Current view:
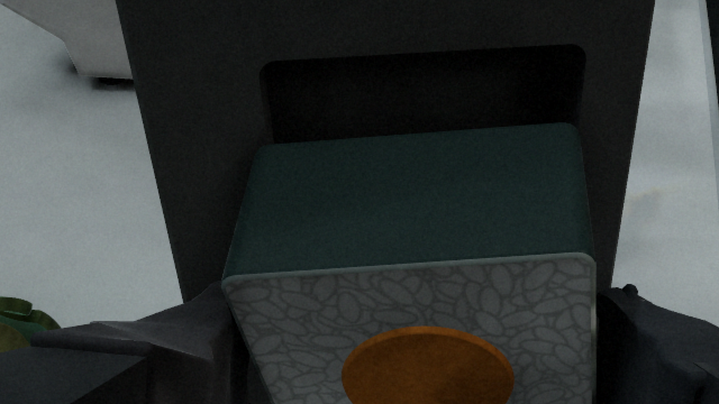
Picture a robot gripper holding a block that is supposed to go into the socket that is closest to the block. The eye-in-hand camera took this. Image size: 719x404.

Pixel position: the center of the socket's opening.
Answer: [427, 189]
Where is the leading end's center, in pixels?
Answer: [434, 240]
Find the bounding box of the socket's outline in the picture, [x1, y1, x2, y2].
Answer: [256, 42, 588, 314]
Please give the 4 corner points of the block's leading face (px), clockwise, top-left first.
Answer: [252, 138], [578, 113], [582, 324], [321, 340]
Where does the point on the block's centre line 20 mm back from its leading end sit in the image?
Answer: [428, 369]
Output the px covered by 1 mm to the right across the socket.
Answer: 7.9
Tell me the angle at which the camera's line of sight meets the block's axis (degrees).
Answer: 45 degrees
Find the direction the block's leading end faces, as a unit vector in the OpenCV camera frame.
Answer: [0.01, -0.71, 0.71]
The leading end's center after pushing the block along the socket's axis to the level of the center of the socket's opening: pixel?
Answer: [428, 214]
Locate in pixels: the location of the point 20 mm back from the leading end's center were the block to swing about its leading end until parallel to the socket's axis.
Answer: [460, 353]
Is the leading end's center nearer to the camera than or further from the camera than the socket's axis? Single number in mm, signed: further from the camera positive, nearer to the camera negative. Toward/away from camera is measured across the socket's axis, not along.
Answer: 3.9
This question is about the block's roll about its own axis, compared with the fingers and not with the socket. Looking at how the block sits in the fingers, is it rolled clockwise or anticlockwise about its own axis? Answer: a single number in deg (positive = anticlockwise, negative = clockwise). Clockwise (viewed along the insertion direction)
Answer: 12
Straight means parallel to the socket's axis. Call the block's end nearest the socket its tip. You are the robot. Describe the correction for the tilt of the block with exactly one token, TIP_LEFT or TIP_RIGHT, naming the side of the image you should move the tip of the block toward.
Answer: TIP_LEFT
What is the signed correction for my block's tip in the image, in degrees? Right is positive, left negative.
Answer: -11°
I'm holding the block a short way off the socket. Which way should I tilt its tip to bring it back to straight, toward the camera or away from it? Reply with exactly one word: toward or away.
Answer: away
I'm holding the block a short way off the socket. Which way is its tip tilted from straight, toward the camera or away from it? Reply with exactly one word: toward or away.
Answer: toward
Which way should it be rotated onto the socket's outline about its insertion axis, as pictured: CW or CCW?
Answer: CW
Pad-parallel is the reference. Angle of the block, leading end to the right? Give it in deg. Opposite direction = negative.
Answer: 0
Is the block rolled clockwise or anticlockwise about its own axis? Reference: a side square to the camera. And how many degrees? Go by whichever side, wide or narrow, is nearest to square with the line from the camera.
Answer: Anticlockwise, 9 degrees
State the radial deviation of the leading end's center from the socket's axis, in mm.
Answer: 4.0 mm
